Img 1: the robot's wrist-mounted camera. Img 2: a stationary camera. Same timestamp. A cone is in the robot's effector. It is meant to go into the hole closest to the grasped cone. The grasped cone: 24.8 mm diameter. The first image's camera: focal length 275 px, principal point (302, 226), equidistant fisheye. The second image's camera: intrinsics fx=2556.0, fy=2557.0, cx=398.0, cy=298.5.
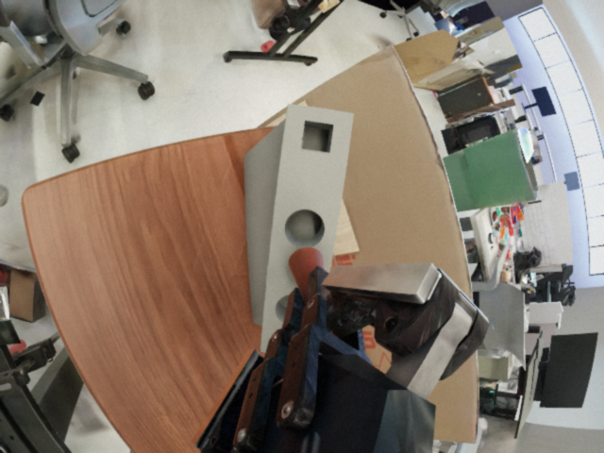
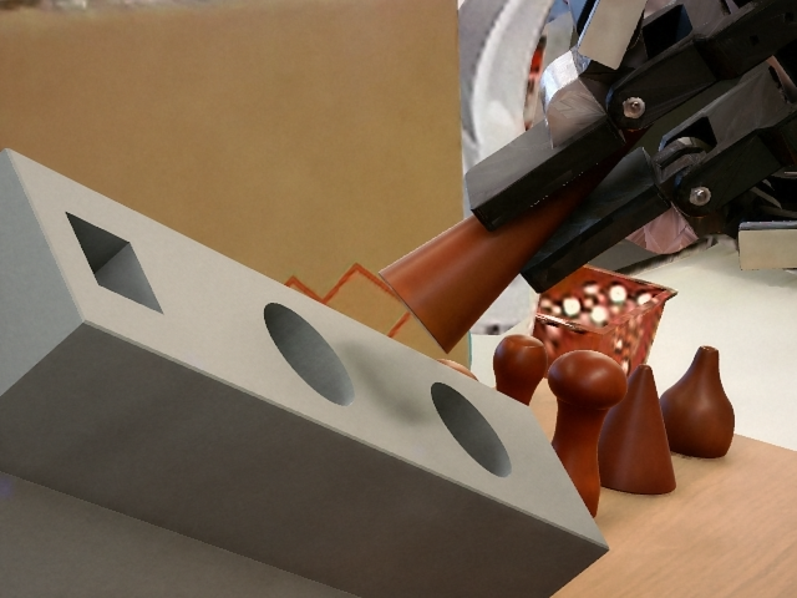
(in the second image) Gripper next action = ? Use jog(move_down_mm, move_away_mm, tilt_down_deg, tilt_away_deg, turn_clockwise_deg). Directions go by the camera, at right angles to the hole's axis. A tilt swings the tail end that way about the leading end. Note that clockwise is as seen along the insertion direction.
jog(-8.2, -17.1, 0, -18, 0)
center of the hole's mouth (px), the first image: (304, 229)
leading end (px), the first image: (306, 262)
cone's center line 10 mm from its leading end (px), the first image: (308, 270)
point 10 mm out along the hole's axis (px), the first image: (304, 232)
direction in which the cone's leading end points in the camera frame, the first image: [-0.15, -0.47, 0.87]
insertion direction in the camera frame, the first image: [-0.01, -0.20, 0.98]
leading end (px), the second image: (412, 313)
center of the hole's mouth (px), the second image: (309, 354)
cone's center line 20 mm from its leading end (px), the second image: (478, 258)
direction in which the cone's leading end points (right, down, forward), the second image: [-0.77, 0.64, -0.02]
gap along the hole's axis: 19.5 mm
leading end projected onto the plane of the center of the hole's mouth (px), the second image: (351, 365)
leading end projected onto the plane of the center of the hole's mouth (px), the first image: (305, 253)

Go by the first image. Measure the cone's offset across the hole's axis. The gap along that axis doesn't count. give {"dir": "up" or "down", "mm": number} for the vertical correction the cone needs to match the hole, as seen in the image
{"dir": "up", "mm": 19.0}
